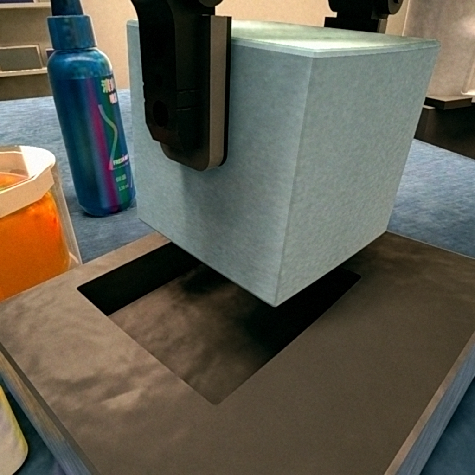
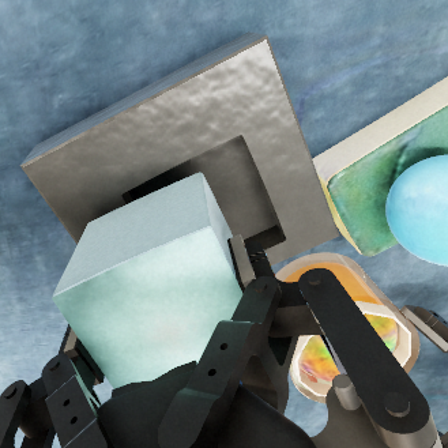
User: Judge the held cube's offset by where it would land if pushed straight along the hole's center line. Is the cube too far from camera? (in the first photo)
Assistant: Yes
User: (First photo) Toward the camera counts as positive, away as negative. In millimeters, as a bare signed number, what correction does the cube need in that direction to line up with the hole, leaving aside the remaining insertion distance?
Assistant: 19.1
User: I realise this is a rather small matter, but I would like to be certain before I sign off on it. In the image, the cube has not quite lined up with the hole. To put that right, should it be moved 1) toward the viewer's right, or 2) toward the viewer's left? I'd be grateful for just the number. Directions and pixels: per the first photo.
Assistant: 2
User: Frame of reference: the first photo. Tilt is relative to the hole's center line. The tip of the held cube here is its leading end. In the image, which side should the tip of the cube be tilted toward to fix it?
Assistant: Right
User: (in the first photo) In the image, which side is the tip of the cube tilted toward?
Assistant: Left
